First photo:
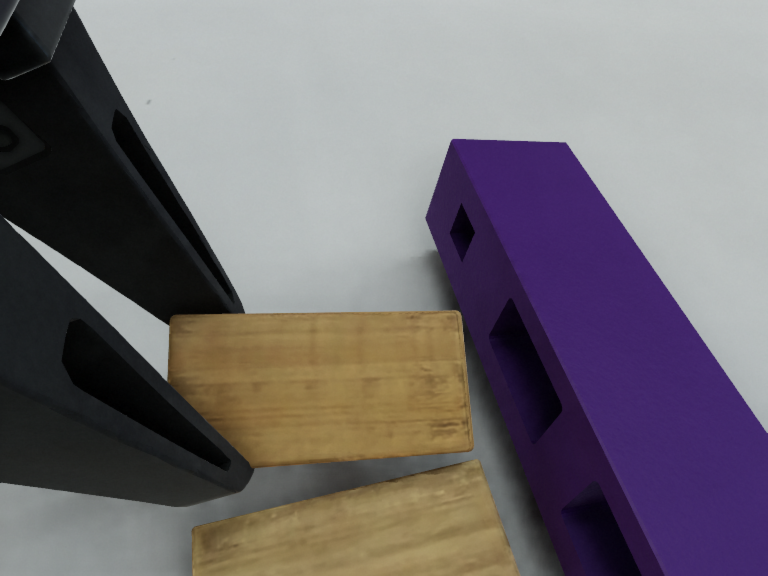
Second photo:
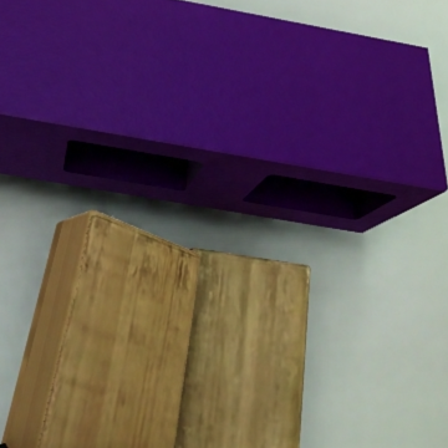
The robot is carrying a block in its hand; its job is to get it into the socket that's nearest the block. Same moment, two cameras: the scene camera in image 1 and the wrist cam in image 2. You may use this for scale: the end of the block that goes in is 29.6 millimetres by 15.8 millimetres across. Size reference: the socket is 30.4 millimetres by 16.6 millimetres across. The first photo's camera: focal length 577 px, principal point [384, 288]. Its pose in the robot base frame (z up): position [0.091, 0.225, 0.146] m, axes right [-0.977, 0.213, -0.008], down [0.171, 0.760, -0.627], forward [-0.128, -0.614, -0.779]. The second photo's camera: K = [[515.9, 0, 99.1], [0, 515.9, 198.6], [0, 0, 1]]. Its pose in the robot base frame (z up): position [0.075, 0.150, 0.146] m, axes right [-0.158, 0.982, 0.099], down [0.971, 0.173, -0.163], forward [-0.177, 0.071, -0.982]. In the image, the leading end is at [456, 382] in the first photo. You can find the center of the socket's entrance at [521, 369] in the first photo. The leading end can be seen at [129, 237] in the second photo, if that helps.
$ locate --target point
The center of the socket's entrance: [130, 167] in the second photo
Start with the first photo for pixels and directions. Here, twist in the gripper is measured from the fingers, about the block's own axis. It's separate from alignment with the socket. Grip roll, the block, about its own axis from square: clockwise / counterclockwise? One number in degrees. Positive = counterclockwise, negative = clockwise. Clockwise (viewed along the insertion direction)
-25
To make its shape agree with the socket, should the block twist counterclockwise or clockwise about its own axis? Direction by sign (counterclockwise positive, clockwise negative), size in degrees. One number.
25
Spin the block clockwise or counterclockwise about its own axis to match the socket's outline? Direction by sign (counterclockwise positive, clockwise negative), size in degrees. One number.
25
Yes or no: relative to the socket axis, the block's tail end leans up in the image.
Yes
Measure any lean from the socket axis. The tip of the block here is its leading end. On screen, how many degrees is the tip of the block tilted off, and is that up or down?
3°, down
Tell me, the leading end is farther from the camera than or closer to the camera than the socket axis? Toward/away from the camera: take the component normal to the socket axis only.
Closer
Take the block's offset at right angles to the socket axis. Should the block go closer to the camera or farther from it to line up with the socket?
Farther
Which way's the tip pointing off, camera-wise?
Toward the camera.
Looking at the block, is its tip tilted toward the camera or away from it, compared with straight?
toward
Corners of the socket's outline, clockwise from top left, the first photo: [510, 295], [564, 409], [532, 446], [487, 337]
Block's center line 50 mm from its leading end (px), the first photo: [221, 392]
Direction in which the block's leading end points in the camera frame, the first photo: [0.97, 0.00, 0.22]
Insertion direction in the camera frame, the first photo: [0.96, -0.05, 0.29]
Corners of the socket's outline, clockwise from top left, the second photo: [67, 139], [205, 162], [184, 191], [62, 171]
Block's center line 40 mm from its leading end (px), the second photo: [91, 432]
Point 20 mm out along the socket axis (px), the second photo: [120, 250]
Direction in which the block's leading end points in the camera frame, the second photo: [0.20, -0.91, 0.35]
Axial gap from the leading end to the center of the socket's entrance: 17 mm
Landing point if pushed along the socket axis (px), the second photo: [136, 168]
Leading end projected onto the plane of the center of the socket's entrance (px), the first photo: [523, 375]
